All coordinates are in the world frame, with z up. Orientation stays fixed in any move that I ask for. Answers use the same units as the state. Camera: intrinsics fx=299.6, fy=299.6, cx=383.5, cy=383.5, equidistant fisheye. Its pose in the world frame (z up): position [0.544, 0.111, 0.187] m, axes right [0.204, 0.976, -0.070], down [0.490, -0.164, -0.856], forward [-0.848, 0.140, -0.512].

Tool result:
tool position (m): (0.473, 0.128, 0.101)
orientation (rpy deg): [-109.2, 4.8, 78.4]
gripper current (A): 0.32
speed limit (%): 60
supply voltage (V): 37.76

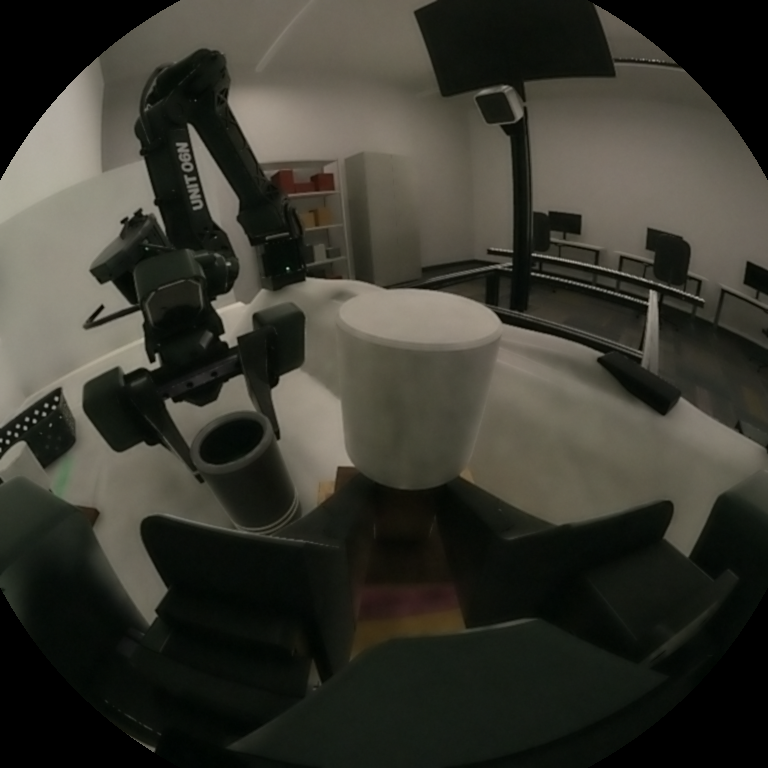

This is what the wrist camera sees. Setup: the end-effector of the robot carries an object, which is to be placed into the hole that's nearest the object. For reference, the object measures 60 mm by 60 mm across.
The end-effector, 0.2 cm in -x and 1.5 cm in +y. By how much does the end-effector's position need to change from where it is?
(-0.002, 0.015, 0.000)
